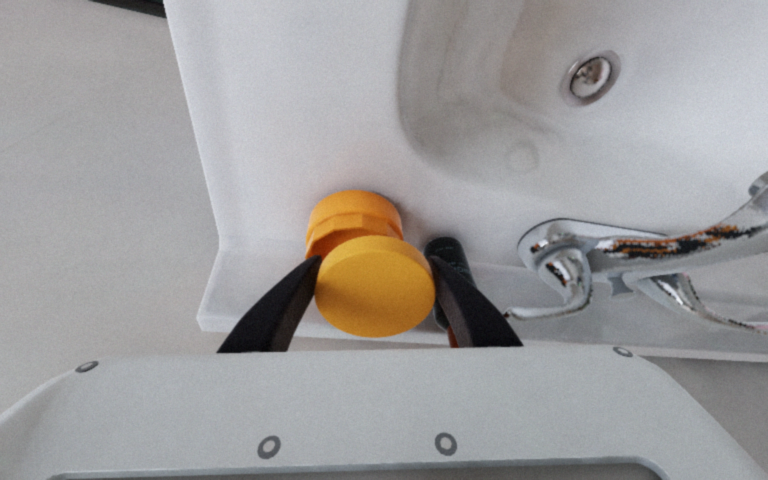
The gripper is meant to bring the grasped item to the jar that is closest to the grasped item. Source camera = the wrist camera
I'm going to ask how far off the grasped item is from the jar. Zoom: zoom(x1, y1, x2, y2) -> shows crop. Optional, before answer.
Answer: zoom(260, 130, 520, 390)
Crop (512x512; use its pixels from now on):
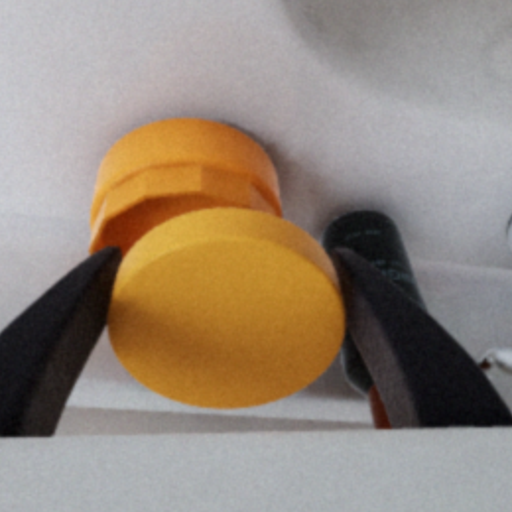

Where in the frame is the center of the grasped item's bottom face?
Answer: [227, 298]

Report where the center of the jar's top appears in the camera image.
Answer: [186, 260]

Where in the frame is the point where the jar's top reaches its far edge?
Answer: [188, 315]

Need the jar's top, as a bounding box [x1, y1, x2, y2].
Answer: [89, 191, 279, 315]

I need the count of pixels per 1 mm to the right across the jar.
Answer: 2.9

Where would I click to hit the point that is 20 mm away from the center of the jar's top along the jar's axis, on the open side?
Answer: [185, 307]

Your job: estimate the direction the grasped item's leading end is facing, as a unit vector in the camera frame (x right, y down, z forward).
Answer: [-0.03, -0.56, 0.83]

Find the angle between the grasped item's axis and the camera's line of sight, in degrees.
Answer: 42°

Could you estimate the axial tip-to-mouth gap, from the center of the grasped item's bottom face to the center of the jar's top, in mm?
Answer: 17 mm

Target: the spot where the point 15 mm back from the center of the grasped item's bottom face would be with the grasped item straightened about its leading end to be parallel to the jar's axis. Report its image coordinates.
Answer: [228, 337]

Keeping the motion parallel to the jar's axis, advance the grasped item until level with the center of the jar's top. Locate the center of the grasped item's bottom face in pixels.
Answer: [225, 259]

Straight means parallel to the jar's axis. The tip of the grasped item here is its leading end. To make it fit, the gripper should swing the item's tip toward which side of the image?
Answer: Left

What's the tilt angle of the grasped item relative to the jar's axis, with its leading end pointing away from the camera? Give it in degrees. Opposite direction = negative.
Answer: 11

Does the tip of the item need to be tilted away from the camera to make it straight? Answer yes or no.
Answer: no
